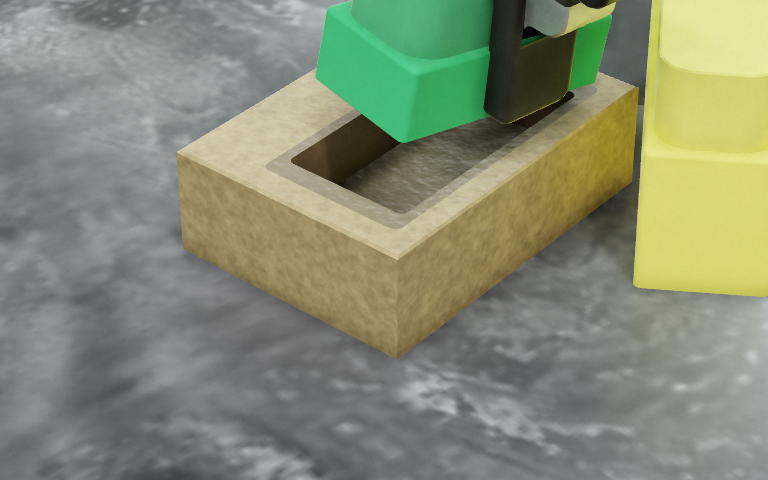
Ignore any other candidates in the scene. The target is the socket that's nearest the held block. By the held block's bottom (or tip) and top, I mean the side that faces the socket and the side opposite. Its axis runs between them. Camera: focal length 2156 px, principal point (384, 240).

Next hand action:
Swing the held block's top 10° to the left, pivoting on its bottom. Roll it 9° anticlockwise, as seen from its top. Shift the held block 5.0 mm to the left and 4.2 mm nearer to the camera. Then guide it straight in.
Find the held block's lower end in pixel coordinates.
(458, 79)
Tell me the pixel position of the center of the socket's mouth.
(435, 126)
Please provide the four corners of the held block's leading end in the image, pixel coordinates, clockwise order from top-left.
(311, 76), (508, 21), (598, 82), (401, 144)
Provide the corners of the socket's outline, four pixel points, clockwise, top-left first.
(287, 161), (465, 48), (577, 94), (402, 215)
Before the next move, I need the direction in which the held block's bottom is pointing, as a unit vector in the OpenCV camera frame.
[-0.17, 0.81, 0.56]
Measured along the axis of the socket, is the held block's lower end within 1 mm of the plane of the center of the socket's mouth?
no
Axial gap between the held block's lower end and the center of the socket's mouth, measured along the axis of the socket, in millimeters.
10.6 mm
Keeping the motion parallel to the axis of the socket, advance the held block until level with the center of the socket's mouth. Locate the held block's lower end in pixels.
(457, 117)
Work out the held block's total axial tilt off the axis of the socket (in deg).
10
